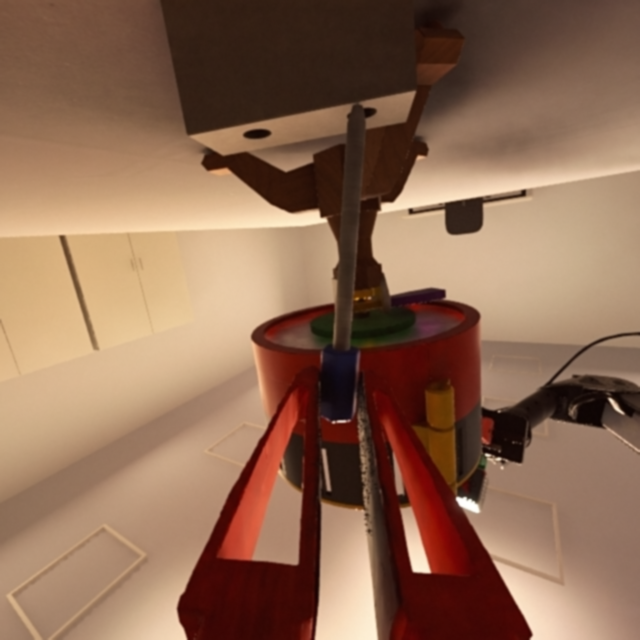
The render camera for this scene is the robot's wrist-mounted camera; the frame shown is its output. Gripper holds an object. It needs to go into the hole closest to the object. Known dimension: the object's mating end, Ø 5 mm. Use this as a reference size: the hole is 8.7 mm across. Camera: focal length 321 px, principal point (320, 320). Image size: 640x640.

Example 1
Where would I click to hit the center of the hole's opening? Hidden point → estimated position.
(361, 114)
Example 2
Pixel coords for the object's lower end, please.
(357, 106)
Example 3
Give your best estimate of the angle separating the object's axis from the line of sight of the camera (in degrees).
68.5 degrees
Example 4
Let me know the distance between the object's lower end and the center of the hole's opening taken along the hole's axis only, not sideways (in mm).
1 mm
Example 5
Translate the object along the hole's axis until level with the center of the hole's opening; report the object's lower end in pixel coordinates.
(357, 101)
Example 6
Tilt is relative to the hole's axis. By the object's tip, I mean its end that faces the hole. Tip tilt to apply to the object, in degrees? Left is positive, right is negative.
+9.7°
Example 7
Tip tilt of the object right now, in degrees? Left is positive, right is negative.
-9.7°
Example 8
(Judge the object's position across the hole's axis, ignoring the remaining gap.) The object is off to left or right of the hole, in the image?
Left
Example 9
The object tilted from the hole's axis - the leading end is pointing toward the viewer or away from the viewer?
Away
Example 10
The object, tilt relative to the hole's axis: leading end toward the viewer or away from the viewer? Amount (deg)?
Away, 2.6 degrees
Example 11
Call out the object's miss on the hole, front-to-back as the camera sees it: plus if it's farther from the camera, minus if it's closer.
-9 mm
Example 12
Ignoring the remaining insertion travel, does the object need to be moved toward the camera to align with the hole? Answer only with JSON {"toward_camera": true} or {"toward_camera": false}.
{"toward_camera": false}
